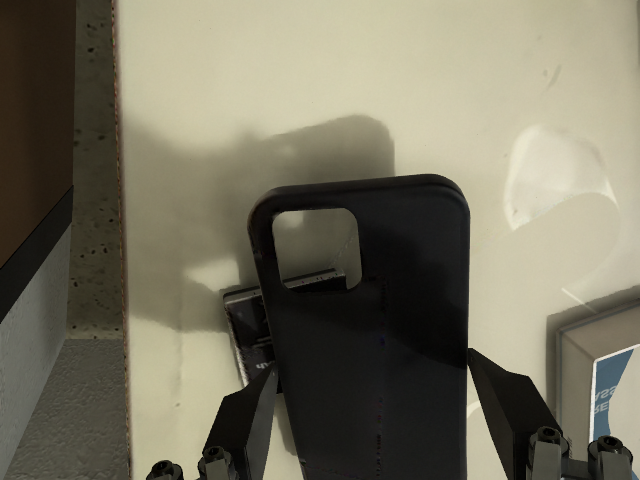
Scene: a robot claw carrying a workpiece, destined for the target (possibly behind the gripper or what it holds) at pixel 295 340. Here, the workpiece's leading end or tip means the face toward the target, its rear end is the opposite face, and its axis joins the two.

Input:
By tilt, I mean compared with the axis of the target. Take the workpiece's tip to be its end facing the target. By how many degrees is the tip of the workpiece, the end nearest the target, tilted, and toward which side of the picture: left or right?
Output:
16° to the right

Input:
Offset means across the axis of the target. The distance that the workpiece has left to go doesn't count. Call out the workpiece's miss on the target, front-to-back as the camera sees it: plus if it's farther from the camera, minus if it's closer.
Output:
+10 mm

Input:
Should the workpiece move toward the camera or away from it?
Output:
toward

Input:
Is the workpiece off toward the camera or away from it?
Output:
away

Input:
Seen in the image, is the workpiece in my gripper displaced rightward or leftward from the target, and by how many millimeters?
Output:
Rightward, 27 mm

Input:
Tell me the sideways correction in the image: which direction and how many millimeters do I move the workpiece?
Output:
Left, 27 mm

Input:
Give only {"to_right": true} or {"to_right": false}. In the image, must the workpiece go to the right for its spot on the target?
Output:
{"to_right": false}
